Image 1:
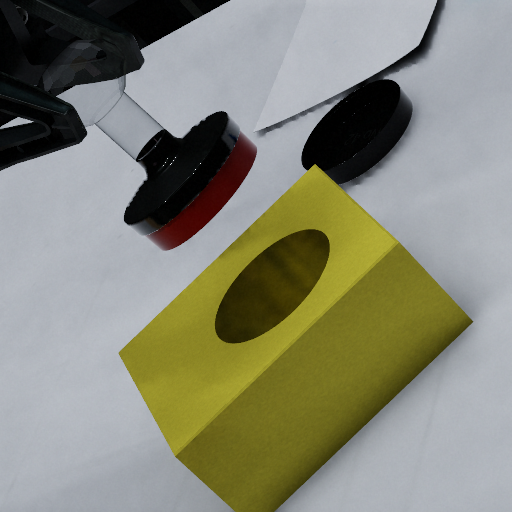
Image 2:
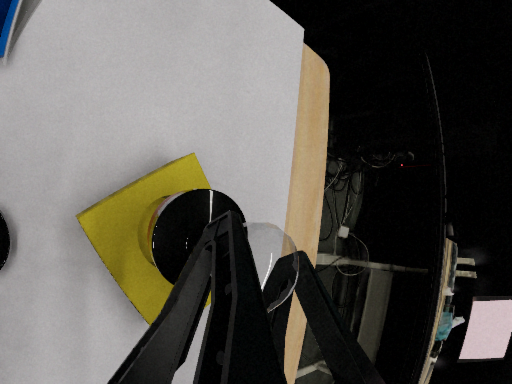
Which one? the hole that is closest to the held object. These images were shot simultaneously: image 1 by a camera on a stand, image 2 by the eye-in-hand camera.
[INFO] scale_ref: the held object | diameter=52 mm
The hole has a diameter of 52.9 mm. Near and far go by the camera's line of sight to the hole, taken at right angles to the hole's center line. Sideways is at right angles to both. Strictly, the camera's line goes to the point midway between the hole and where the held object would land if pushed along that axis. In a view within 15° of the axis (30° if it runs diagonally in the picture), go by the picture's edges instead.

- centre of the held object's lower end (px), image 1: (207, 196)
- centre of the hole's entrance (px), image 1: (271, 285)
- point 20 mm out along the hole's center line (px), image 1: (235, 249)
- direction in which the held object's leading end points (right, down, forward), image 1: [0.71, 0.64, 0.29]
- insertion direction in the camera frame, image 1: [0.64, 0.65, 0.42]
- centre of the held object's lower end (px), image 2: (191, 235)
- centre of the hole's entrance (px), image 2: (174, 233)
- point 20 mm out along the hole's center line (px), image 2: (187, 236)
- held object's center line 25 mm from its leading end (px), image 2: (212, 246)
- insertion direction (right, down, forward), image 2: [-0.66, 0.05, 0.75]
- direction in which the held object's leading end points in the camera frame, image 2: [-0.58, -0.07, 0.81]
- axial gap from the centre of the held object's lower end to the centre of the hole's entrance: 39.7 mm
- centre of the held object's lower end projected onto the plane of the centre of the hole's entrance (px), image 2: (164, 230)
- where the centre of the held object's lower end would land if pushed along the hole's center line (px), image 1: (279, 269)
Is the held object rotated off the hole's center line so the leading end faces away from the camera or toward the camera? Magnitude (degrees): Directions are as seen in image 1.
8.0° toward
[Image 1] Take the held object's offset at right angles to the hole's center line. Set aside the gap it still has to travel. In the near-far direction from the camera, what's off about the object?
It's too far from the camera.
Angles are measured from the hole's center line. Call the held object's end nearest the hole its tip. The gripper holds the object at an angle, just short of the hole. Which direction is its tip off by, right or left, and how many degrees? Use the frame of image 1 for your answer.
Right, 3.2 degrees
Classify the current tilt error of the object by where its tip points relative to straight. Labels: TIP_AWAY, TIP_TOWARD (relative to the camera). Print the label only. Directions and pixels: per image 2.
TIP_AWAY
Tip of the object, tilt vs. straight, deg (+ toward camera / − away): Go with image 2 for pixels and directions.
-3.4°
